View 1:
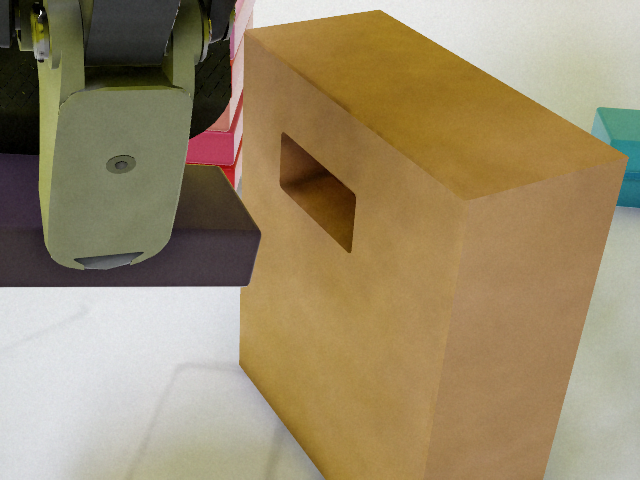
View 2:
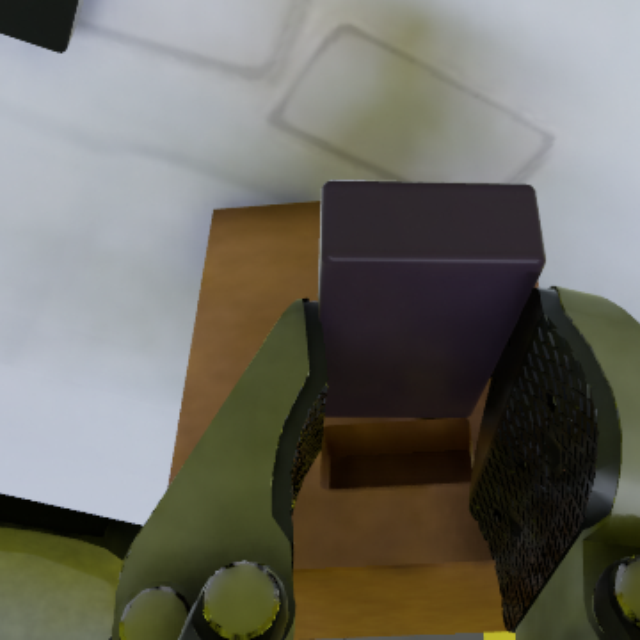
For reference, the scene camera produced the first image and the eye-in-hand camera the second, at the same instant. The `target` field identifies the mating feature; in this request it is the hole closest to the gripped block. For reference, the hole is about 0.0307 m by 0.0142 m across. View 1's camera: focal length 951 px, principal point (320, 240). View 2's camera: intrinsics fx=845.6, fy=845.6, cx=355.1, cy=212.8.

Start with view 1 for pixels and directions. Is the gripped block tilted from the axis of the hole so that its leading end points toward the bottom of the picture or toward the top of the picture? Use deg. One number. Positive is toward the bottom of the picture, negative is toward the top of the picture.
14.8
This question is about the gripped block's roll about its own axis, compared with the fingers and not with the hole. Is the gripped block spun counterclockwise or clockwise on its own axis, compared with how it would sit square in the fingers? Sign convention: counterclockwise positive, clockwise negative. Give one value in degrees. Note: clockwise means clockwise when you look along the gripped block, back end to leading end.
2.0
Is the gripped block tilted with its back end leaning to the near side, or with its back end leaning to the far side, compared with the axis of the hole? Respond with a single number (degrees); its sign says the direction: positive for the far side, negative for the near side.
0.9
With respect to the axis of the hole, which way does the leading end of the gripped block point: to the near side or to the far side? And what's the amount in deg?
0.9 deg to the near side
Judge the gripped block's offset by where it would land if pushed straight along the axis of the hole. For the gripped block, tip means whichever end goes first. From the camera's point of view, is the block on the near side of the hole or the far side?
The far side.
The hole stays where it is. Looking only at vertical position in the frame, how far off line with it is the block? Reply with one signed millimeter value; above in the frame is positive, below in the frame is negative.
-3 mm
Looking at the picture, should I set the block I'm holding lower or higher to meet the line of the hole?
higher
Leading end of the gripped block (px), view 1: (235, 223)
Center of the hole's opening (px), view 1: (315, 190)
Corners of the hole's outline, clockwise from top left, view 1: (281, 129), (356, 195), (351, 255), (279, 186)
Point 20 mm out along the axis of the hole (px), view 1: (228, 211)
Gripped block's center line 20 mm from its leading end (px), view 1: (139, 221)
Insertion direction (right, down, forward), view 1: [0.86, -0.23, 0.45]
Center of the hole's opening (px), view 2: (396, 452)
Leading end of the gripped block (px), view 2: (392, 386)
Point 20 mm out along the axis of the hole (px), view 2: (388, 399)
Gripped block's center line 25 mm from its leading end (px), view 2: (405, 331)
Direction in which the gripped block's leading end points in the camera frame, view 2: [-0.05, 0.54, 0.84]
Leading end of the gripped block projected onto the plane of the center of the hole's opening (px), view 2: (399, 435)
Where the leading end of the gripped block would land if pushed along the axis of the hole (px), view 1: (312, 204)
